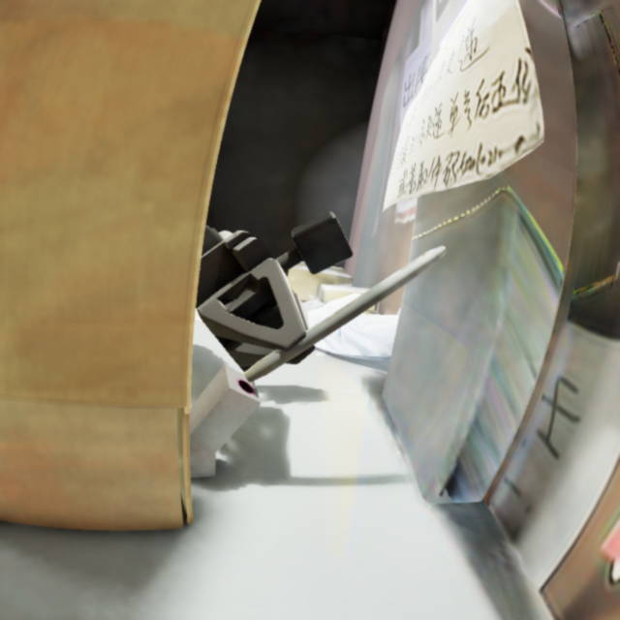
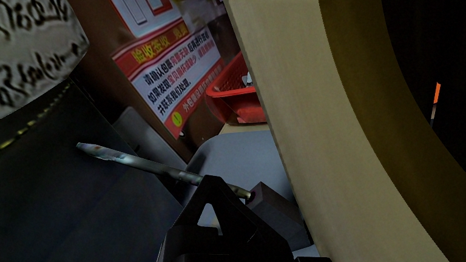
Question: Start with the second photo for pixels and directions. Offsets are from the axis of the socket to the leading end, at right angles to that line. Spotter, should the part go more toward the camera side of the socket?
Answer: No
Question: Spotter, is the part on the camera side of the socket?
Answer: Yes
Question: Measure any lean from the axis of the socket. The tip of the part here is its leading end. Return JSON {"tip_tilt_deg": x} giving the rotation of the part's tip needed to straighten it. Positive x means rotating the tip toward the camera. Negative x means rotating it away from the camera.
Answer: {"tip_tilt_deg": -11}
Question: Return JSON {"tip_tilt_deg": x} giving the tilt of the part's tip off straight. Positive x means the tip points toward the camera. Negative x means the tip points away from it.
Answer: {"tip_tilt_deg": 11}
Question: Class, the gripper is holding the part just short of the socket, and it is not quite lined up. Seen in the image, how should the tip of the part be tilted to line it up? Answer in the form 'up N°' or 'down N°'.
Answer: down 17°
